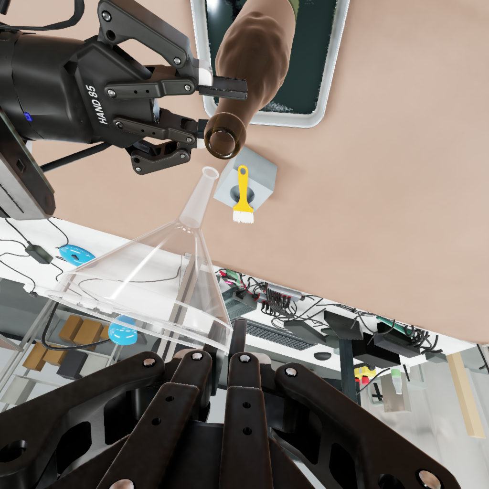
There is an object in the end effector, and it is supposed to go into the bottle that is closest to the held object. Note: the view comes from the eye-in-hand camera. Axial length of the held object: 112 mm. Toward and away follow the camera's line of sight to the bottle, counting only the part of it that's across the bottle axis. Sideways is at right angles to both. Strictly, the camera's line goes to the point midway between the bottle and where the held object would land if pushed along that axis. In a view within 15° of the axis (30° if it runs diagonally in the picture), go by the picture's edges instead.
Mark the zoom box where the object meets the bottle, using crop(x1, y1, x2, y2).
crop(160, 130, 280, 250)
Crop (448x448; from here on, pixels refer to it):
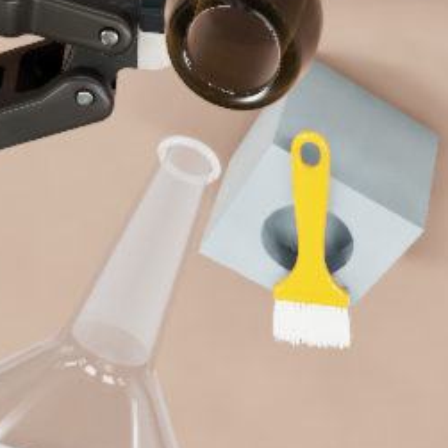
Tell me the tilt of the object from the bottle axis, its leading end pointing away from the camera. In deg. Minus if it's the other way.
-12.5
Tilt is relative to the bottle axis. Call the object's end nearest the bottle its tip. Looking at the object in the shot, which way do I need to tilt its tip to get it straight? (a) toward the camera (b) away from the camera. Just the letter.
b
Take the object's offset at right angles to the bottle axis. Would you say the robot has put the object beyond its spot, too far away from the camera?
Yes
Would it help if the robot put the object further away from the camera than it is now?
No
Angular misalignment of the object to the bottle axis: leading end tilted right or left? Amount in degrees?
right, 1.8°
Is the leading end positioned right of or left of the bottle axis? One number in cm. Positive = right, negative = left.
-0.02
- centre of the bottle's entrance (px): (232, 53)
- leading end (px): (190, 157)
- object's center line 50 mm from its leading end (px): (94, 378)
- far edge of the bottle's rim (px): (217, 90)
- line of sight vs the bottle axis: 35.1°
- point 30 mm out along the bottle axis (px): (197, 142)
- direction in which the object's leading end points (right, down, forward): [0.27, -0.86, 0.42]
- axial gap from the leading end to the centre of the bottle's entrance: 3.13 cm
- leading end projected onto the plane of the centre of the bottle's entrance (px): (226, 64)
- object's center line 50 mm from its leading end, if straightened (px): (115, 351)
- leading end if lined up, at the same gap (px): (196, 146)
